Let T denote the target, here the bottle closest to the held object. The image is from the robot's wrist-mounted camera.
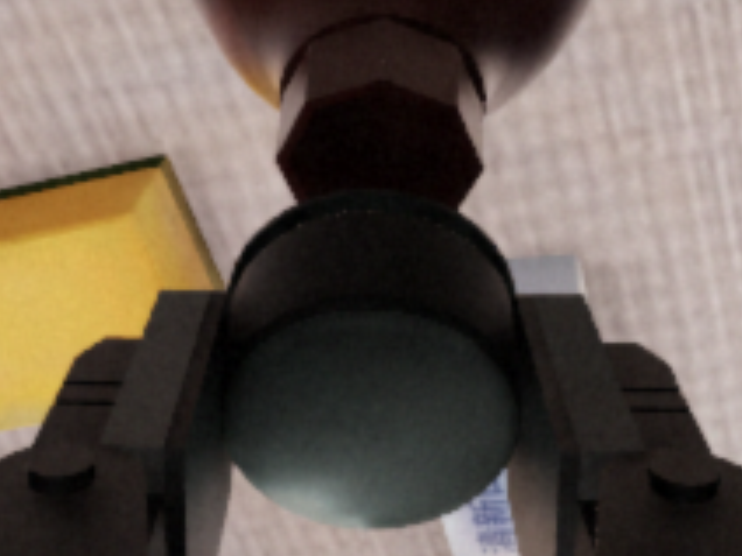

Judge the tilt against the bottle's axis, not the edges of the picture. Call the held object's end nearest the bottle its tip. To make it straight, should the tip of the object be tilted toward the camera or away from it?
The tip should be tilted 5° toward the camera.
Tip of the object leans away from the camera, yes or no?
Yes
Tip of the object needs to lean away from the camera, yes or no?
No
